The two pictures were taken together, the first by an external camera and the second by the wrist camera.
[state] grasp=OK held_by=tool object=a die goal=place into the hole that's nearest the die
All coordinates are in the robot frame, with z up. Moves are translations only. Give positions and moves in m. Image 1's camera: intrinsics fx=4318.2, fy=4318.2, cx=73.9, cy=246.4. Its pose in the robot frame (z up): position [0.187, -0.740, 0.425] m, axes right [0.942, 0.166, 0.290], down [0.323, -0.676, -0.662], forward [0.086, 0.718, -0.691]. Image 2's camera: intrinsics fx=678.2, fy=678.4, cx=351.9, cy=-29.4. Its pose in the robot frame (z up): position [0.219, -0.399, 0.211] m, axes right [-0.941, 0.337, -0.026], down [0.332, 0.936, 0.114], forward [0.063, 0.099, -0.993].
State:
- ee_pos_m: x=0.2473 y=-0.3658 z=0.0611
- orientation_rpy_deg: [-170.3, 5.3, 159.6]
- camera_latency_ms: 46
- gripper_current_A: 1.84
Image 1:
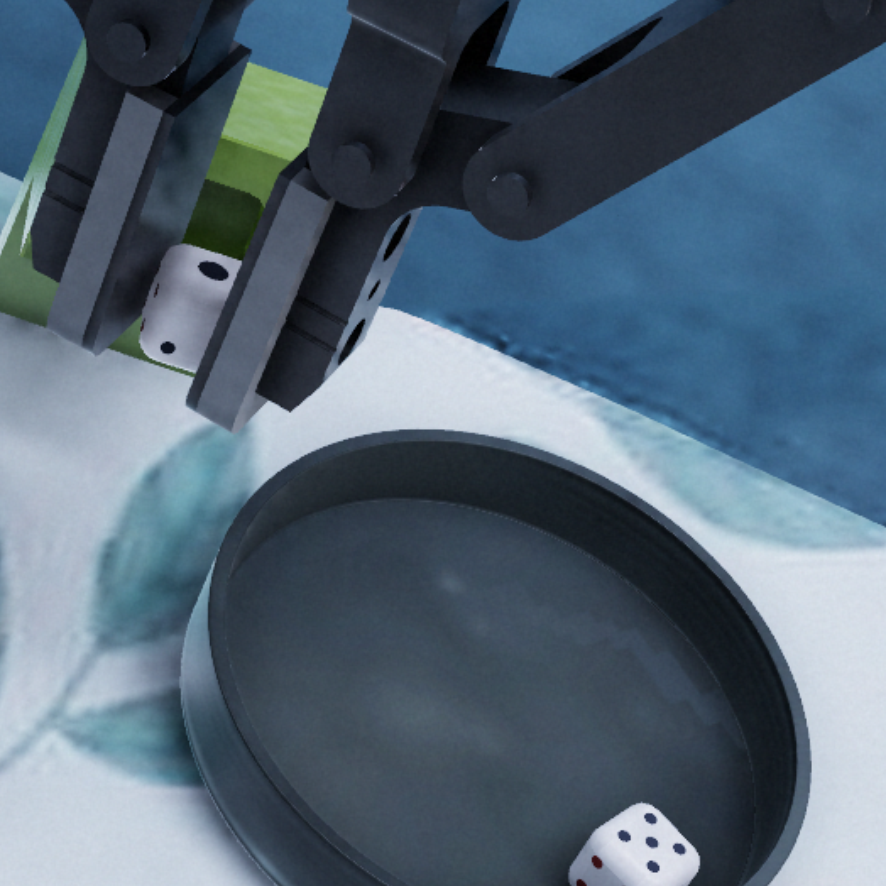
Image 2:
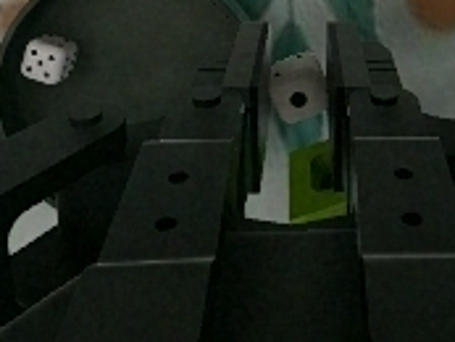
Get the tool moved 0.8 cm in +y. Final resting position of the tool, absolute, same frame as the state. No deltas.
x=0.2473 y=-0.3578 z=0.0611

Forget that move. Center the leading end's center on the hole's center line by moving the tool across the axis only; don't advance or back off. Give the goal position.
x=0.2476 y=-0.3666 z=0.0588
